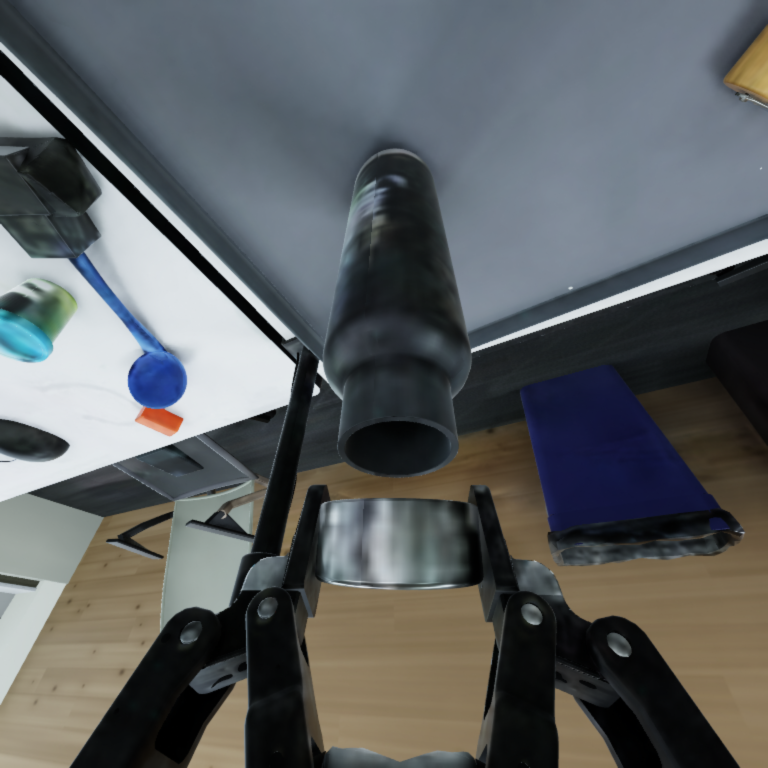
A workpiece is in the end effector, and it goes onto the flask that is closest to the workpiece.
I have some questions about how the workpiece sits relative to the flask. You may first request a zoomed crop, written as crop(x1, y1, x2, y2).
crop(270, 350, 520, 600)
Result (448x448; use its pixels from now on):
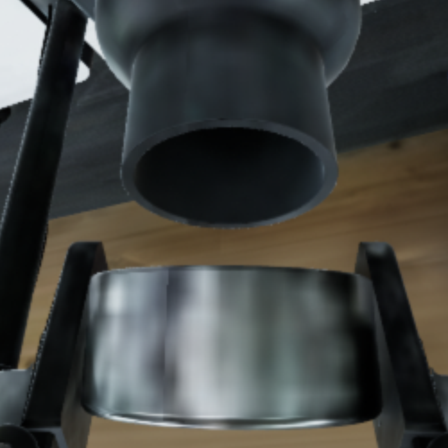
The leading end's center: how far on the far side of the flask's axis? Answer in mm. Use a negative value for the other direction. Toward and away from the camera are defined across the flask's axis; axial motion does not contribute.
3.5
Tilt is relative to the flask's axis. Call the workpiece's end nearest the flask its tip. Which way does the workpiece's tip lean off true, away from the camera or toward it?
Toward
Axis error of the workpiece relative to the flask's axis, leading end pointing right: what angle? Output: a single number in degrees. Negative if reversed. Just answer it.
1
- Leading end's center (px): (230, 279)
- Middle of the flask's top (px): (228, 181)
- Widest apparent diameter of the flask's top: 218 px
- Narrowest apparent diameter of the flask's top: 110 px
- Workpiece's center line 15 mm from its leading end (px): (230, 361)
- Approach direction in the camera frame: [0.01, -0.76, 0.65]
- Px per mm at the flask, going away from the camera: 2.3
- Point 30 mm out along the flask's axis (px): (231, 321)
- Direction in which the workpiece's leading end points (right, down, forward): [0.01, -0.91, 0.41]
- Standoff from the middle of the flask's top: 20.5 mm
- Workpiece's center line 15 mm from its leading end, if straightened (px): (231, 358)
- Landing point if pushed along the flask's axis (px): (228, 189)
